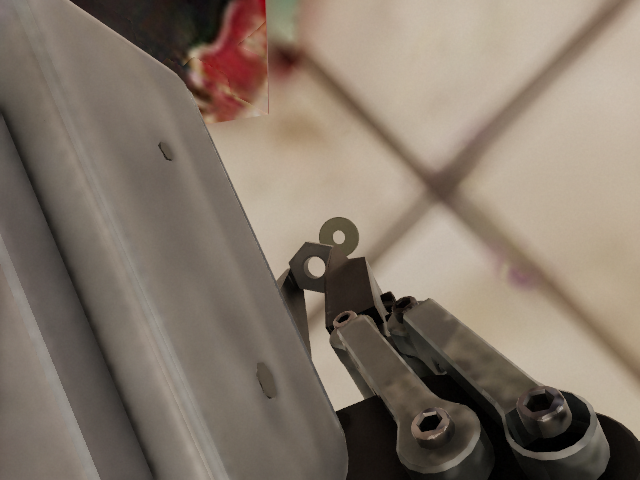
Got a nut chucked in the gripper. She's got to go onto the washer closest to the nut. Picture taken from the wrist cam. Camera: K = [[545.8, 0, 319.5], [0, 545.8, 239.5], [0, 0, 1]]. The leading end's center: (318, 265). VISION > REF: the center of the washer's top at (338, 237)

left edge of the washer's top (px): (318, 237)
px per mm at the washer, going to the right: 2.5
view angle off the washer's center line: 14.9 degrees

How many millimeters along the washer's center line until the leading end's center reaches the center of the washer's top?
Can't tell exactly when looking along the axis: roughly 31 to 53 mm. A side view would help.
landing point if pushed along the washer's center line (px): (343, 256)

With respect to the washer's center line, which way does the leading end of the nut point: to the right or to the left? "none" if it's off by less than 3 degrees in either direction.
left

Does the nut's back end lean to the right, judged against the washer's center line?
yes

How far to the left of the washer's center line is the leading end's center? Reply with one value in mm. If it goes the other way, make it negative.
-2.2

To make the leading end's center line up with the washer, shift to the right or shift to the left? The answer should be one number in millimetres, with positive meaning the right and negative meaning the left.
-2.2

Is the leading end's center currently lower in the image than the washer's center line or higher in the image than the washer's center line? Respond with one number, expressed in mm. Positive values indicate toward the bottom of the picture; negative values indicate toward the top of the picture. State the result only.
7.4

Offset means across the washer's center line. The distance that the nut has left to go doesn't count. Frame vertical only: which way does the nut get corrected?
Toward the top

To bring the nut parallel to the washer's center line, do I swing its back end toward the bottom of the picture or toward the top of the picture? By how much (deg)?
2.3 degrees down

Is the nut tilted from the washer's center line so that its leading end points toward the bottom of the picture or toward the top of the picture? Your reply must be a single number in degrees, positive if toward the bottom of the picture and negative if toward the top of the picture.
2.3
